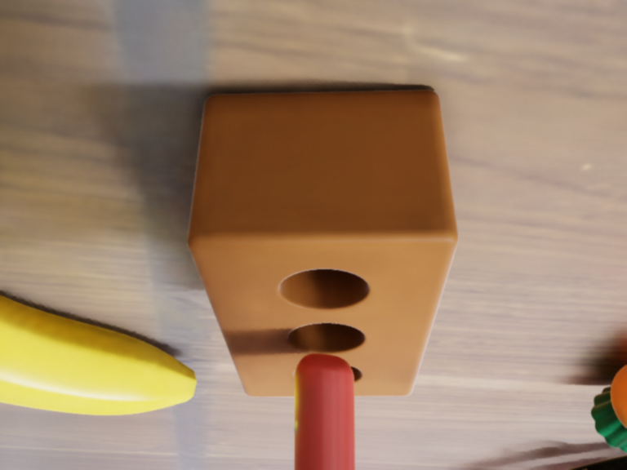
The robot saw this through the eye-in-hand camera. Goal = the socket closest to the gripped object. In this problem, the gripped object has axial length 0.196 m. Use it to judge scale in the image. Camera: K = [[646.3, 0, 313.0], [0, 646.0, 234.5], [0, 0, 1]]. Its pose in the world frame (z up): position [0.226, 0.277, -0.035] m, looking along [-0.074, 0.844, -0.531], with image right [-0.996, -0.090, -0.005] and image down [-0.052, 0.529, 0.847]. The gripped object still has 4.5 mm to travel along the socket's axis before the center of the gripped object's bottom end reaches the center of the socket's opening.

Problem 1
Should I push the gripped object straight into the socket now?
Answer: No. Tilt the gripped object's back end 4.6° to the right and 5.7° nearer to the camera, pivoting on its leading end. Then guide it straight in.
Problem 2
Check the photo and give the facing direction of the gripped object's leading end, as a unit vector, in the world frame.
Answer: [-0.07, -0.11, -0.99]
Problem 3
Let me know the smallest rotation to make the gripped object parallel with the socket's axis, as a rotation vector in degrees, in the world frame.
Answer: [6, -4, 0]
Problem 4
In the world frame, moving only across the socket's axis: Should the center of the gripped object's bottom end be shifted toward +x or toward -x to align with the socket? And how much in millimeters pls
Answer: -x, 0.4 mm
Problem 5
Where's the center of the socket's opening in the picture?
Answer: (326, 338)
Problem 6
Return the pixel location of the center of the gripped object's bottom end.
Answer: (324, 355)
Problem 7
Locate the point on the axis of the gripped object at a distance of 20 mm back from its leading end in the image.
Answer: (318, 436)
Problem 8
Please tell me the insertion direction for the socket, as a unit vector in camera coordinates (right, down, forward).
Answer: [0.00, -0.85, 0.53]
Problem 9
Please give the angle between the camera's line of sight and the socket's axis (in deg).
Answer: 67.1°
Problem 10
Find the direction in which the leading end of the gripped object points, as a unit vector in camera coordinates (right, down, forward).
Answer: [0.08, -0.89, 0.44]
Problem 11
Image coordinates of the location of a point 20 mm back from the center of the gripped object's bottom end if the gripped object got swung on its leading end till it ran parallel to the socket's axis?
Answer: (324, 434)
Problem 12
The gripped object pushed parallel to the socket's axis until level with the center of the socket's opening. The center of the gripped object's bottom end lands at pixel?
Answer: (324, 339)
